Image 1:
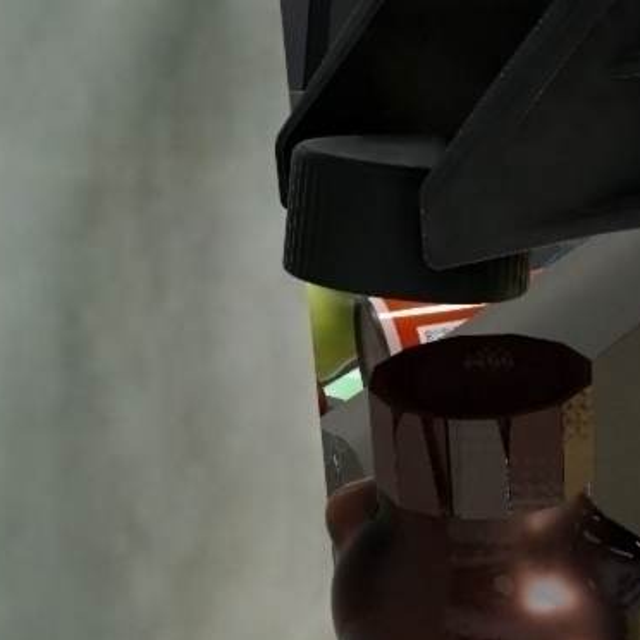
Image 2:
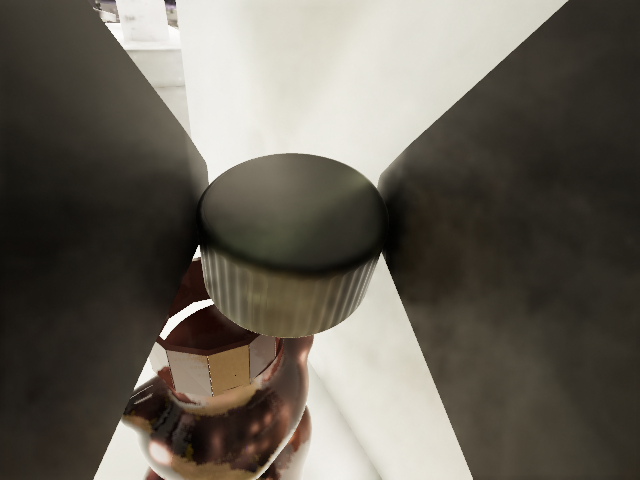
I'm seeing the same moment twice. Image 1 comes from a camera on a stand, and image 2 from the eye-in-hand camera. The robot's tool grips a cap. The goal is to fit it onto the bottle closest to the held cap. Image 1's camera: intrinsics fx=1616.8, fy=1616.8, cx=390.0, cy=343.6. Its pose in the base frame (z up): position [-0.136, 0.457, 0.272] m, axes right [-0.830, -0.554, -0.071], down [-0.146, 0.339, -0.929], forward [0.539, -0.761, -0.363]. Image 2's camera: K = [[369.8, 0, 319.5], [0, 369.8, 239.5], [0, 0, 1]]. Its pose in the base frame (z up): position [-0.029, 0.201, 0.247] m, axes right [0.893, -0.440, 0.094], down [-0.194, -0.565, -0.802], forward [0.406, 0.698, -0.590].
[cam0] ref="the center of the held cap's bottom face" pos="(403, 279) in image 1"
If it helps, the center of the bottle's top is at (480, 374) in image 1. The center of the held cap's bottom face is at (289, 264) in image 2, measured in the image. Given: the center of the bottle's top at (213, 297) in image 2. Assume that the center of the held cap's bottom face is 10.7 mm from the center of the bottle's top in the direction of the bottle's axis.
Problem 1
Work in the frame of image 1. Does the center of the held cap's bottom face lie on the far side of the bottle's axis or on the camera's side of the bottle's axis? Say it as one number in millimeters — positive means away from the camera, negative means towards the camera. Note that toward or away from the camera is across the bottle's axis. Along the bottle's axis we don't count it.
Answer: 14.7
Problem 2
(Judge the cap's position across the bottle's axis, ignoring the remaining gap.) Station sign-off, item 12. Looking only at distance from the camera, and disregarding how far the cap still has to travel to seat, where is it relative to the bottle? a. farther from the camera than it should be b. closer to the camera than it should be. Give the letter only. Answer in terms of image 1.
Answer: a
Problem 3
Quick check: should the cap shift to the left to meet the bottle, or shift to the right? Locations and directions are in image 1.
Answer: It should shift to the right.
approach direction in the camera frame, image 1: [0.07, 0.93, 0.36]
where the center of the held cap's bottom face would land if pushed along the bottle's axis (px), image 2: (287, 296)
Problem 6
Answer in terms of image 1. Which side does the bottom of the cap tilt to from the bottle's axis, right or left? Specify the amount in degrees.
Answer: 9.0° left
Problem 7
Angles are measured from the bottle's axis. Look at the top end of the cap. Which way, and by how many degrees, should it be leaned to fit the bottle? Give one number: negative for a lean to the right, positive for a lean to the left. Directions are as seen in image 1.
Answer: +9.0°
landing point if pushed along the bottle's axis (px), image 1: (408, 343)
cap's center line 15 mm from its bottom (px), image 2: (293, 218)
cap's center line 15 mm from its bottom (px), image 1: (412, 183)
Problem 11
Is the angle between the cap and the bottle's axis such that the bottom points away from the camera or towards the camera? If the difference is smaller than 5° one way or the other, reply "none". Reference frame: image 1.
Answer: towards
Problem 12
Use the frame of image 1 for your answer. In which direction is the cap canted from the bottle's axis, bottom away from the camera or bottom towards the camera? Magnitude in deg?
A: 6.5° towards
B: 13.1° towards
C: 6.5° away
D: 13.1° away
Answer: A
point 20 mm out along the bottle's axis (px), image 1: (473, 247)
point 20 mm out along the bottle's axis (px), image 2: (205, 230)
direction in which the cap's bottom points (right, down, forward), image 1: [-0.09, 0.96, 0.26]
